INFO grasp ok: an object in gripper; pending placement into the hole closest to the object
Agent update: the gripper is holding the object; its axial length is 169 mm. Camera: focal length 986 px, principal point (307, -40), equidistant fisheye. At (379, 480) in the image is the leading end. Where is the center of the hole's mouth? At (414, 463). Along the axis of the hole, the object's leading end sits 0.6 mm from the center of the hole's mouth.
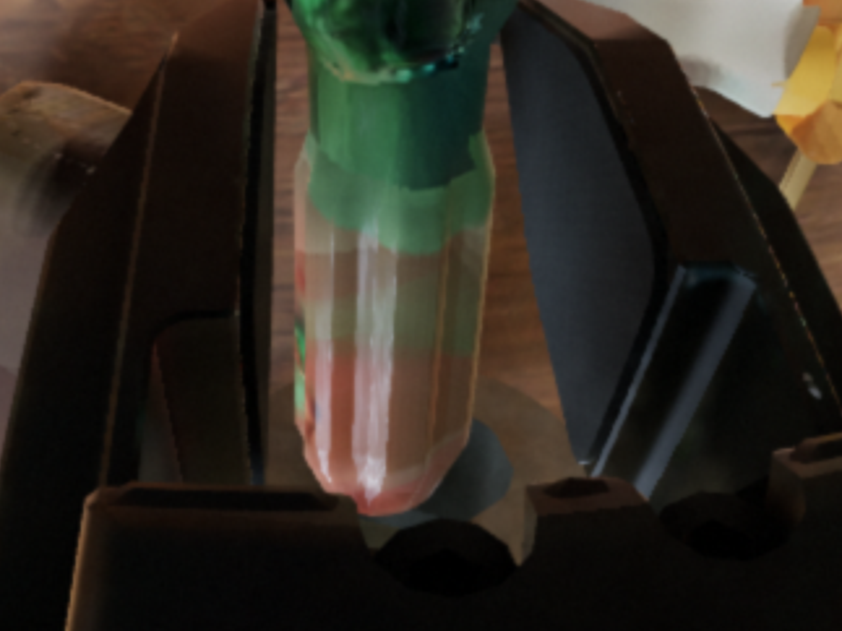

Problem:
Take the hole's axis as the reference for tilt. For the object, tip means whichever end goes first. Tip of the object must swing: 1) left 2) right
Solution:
1
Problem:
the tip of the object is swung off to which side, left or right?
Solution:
right
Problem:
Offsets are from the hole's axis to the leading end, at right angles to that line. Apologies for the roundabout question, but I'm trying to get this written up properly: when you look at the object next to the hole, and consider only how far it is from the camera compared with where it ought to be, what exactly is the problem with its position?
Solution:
It's too close to the camera
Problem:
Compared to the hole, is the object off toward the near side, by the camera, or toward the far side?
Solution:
Toward the near side, 5.4 mm.
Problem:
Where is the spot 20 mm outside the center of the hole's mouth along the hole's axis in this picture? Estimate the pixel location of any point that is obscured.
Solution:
(433, 350)
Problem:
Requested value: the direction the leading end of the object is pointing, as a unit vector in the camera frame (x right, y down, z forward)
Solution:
[-0.01, 0.97, 0.23]
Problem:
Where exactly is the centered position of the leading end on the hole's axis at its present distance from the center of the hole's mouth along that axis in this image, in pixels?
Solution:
(415, 459)
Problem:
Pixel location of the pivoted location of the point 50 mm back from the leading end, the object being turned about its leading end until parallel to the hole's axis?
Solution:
(423, 149)
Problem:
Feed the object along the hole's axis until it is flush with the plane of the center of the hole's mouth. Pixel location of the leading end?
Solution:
(378, 483)
